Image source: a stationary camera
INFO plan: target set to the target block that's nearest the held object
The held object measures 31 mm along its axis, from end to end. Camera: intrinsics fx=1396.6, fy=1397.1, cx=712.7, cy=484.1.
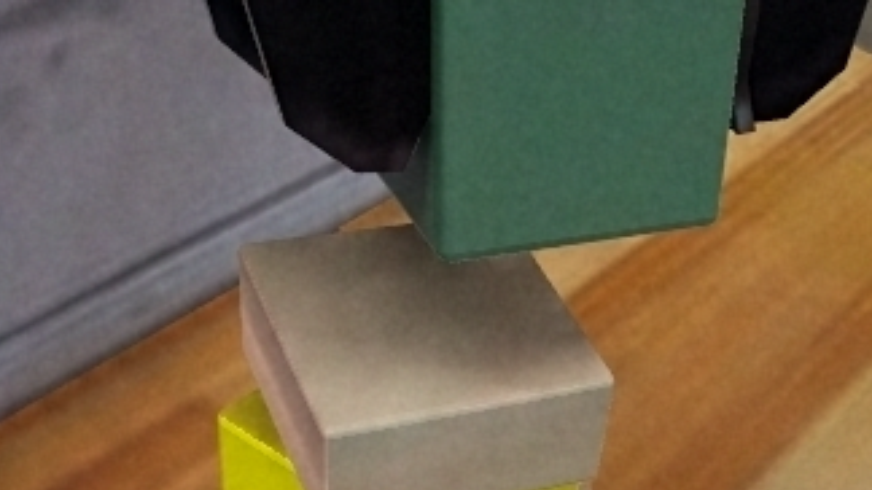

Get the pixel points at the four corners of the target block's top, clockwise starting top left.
(233, 240), (506, 207), (620, 379), (321, 435)

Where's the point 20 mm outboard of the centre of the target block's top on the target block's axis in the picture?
(435, 132)

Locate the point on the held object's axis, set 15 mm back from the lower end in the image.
(528, 21)

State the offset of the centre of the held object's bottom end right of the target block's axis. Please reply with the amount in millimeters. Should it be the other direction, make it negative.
+8

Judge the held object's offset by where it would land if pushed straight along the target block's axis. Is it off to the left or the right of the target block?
right

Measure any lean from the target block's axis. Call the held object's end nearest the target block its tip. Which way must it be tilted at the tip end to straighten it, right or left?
left

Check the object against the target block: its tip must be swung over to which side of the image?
Left

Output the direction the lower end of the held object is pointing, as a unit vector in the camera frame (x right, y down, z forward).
[-0.11, 0.80, 0.59]

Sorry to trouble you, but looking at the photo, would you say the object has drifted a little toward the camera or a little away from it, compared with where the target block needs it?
away

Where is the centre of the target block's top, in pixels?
(424, 309)

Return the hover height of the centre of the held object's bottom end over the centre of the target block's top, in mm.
14 mm

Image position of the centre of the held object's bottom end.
(523, 177)

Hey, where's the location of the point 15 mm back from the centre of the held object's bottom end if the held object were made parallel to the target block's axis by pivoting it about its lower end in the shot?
(540, 31)

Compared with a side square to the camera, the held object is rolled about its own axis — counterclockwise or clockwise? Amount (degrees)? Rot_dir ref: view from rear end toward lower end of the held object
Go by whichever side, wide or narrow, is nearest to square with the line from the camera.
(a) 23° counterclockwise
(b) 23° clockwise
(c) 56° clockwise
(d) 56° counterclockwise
a

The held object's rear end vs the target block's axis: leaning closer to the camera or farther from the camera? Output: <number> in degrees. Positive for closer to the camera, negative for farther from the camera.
-8

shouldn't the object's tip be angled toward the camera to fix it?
no
